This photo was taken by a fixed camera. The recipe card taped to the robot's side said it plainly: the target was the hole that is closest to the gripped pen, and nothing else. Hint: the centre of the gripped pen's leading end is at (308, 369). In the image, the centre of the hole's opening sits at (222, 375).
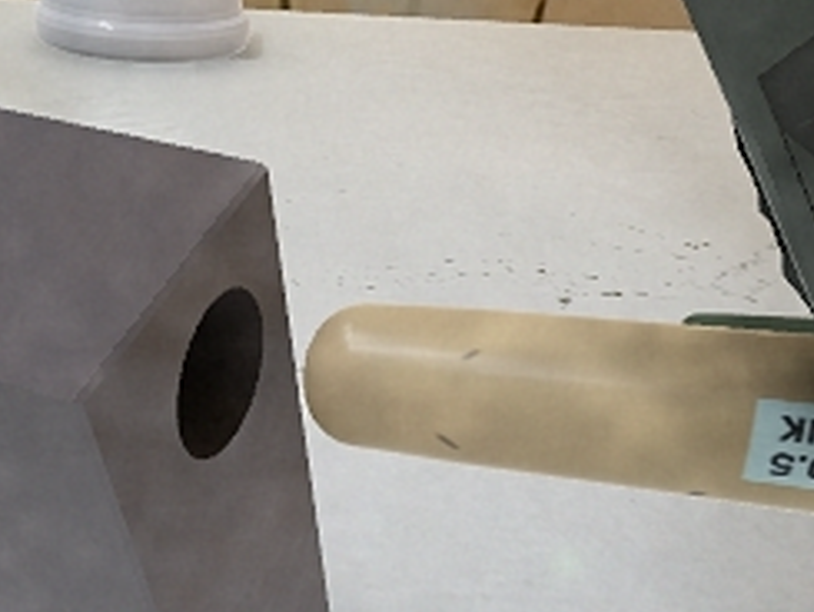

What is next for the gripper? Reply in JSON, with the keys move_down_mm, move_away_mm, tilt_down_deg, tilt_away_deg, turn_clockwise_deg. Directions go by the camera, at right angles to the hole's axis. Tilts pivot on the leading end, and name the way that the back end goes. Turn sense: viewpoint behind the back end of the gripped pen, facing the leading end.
{"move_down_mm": 2.0, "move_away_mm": -4.9, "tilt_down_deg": 9, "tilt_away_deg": -6, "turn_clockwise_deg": 0}
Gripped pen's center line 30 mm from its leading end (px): (736, 416)
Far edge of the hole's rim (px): (257, 383)
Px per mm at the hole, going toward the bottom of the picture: 14.2
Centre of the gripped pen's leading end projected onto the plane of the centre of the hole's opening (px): (257, 355)
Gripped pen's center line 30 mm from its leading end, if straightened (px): (722, 482)
